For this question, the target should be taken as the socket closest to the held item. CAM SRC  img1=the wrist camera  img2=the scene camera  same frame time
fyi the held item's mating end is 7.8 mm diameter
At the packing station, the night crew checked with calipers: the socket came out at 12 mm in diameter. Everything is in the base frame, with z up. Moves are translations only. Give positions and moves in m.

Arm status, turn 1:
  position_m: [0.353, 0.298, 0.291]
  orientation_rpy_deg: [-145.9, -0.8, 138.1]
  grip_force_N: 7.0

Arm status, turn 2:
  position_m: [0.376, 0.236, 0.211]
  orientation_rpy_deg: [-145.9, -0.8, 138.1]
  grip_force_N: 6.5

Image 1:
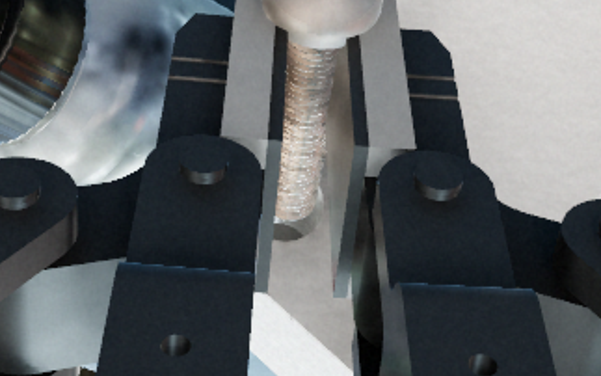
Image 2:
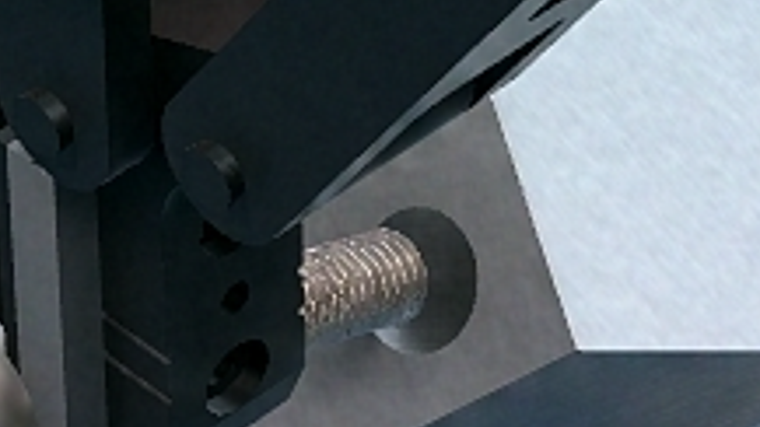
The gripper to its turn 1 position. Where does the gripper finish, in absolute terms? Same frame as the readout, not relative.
[0.353, 0.298, 0.291]
